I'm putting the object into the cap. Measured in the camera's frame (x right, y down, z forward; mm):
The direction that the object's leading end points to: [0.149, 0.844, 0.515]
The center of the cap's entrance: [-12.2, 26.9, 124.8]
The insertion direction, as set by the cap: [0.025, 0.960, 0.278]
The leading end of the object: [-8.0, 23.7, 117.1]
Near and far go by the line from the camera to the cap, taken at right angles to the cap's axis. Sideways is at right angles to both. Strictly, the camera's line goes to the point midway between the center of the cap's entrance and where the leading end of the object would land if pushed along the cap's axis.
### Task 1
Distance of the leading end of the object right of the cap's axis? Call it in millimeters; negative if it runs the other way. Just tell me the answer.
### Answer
4

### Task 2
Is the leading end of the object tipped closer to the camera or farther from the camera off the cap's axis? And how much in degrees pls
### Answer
Farther, 14°

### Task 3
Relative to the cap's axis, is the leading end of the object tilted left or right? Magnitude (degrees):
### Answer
Right, 9°

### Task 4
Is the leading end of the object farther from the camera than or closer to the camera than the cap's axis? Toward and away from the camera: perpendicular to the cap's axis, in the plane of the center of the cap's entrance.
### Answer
Closer
